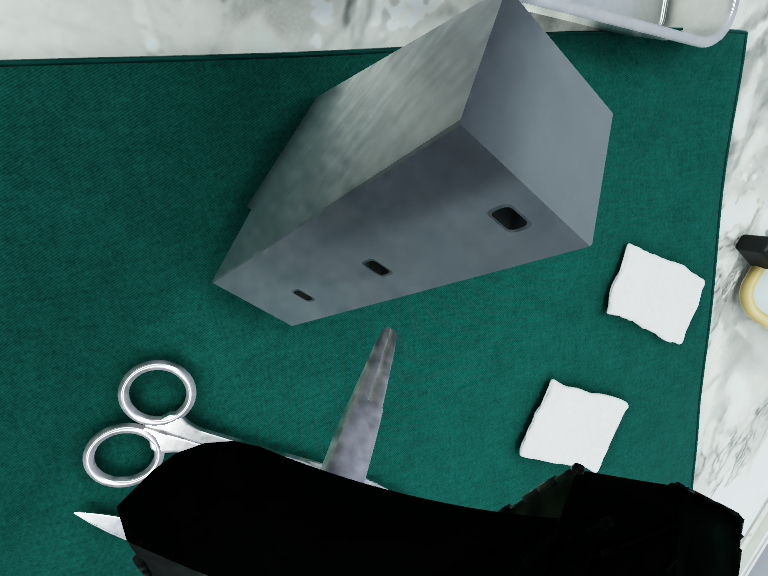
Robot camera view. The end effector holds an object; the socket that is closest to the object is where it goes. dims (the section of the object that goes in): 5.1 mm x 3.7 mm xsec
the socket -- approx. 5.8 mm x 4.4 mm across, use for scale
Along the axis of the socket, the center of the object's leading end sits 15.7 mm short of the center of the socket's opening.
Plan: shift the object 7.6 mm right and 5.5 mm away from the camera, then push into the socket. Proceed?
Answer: No. That move goes the wrong way. Tilt the object's rear end 20.9° away from the camera, pivoting on its leading end. Roll it 15.9° clockwise, as seen from its rear end. Shift the object 7.6 mm left and 5.5 mm away from the camera. Then guide it straight in.
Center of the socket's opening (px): (377, 268)
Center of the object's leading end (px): (390, 329)
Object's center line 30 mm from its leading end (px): (348, 455)
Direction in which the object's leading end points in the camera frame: [0.25, -0.65, 0.71]
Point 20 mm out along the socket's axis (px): (348, 342)
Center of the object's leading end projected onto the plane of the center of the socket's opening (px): (411, 268)
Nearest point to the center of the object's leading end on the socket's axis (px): (355, 325)
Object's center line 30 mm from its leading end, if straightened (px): (341, 470)
